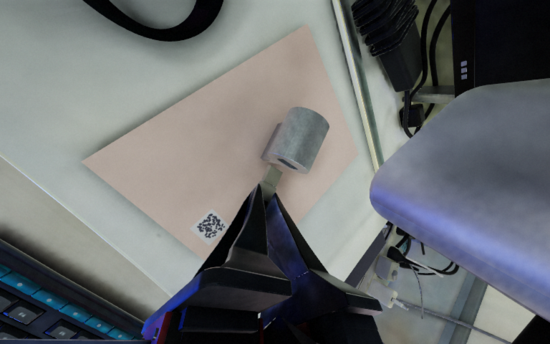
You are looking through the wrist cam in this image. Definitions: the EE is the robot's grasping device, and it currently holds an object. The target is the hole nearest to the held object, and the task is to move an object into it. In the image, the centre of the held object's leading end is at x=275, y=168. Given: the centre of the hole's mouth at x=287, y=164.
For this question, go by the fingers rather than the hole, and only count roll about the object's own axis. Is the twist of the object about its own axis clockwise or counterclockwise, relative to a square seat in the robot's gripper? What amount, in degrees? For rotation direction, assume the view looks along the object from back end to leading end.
Clockwise, 7°
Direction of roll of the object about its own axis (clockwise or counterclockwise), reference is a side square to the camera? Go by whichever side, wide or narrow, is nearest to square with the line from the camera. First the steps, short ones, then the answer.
Across its leading end, its midline runs from x=269, y=165 to x=281, y=172
Square to the camera, that would run from x=268, y=165 to x=283, y=172
So it's rolled about 33° clockwise
Answer: Clockwise
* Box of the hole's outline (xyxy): [277, 158, 298, 169]
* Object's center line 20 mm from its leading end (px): x=264, y=193
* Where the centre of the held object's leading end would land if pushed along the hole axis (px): x=279, y=160
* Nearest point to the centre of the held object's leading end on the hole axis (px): x=283, y=172
